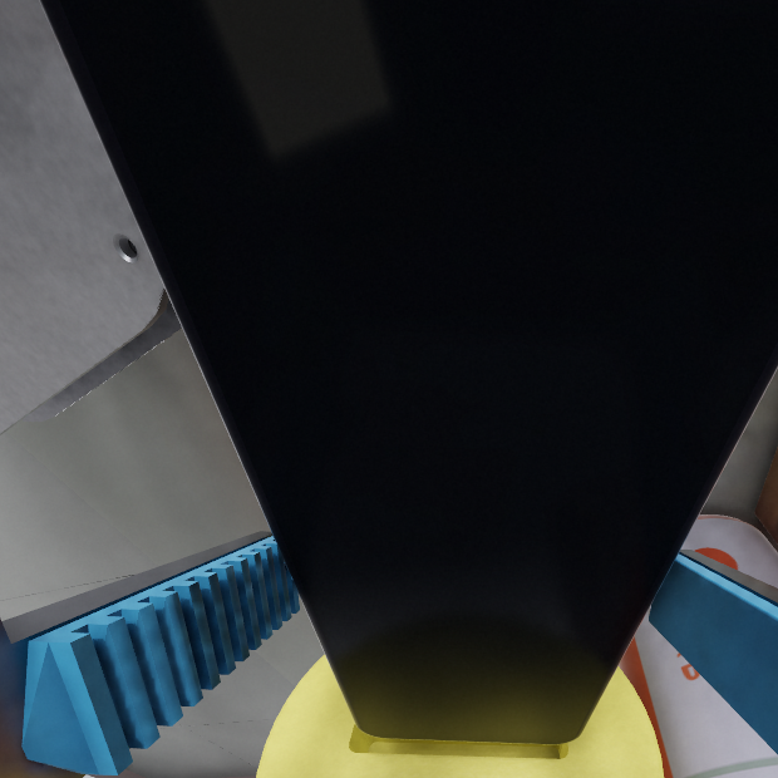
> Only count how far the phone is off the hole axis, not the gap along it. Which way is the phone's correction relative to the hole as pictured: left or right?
Left
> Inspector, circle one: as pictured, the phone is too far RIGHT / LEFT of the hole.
Right
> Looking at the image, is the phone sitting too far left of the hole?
No
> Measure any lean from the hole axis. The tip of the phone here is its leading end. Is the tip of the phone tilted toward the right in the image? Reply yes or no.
no
